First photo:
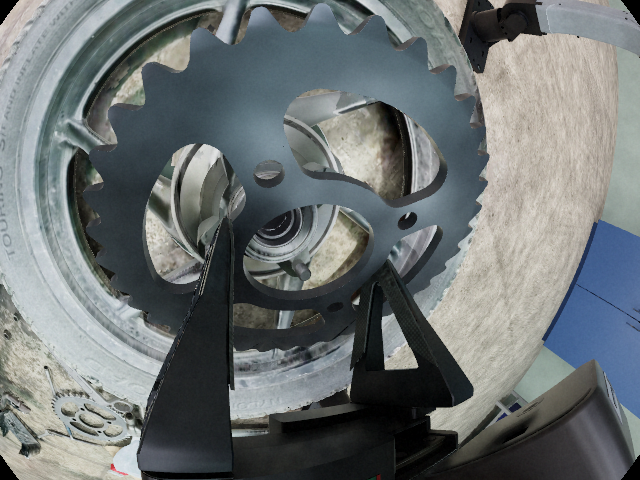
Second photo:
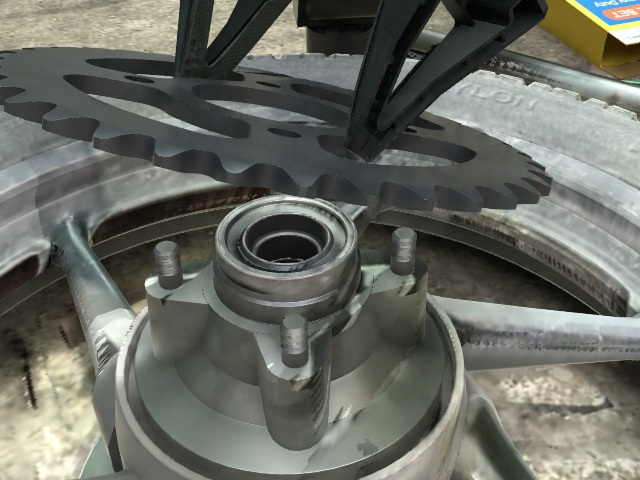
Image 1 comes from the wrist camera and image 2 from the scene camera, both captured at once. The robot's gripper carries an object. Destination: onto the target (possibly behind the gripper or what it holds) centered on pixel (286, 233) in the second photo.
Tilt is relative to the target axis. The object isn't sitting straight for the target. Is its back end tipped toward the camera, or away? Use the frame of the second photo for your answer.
Away
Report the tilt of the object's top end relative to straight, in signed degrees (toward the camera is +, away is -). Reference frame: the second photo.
-18°
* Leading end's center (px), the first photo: [308, 250]
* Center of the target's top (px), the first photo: [276, 222]
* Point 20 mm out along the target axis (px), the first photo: [285, 233]
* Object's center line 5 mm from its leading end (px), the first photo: [310, 258]
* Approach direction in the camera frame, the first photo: [-0.37, -0.35, 0.86]
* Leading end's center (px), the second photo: [272, 121]
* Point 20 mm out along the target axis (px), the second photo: [284, 190]
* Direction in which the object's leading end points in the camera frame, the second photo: [-0.20, 0.93, 0.31]
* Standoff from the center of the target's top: 49 mm
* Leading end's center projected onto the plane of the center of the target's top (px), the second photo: [277, 233]
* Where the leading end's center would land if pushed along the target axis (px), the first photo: [281, 220]
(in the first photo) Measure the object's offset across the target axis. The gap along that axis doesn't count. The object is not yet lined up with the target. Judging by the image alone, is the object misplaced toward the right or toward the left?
Toward the right
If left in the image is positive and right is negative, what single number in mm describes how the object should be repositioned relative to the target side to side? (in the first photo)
+3 mm
